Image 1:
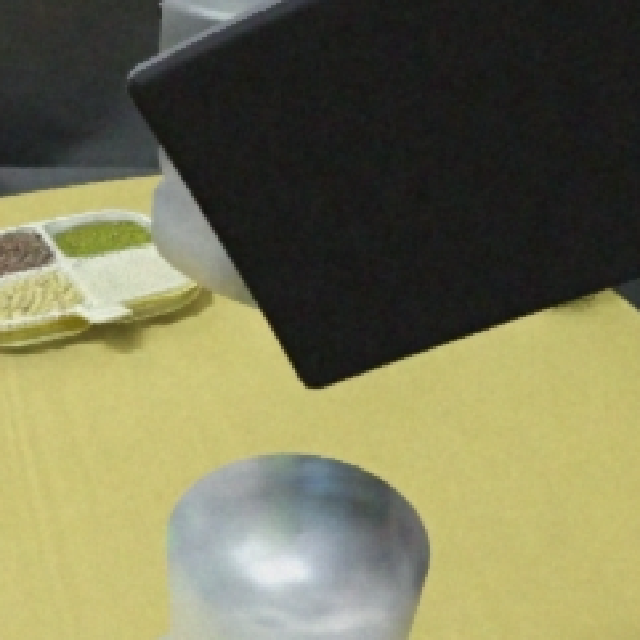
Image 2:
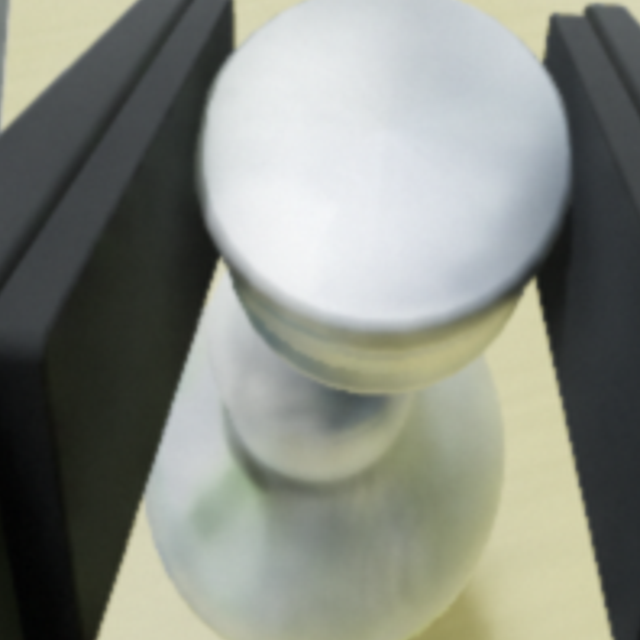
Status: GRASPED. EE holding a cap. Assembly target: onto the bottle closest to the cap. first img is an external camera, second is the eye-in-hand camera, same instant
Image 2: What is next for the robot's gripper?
Tilt the cap's top 4.6° away from the camera, pivoting on its lower end. Shift the cap 7 mm left and 1 mm away from the camera. Then push it straight on.
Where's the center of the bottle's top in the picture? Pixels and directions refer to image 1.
(299, 535)
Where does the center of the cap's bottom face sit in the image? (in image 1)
(316, 254)
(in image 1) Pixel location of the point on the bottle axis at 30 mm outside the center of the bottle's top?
(325, 262)
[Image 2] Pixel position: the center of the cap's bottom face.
(379, 233)
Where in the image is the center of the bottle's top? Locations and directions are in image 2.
(316, 322)
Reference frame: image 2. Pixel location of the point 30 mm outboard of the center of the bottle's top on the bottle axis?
(307, 215)
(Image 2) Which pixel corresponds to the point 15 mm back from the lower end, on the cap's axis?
(383, 170)
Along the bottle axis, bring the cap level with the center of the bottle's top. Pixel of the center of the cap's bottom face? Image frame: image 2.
(372, 327)
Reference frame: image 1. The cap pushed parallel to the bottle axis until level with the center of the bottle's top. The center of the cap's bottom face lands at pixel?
(296, 490)
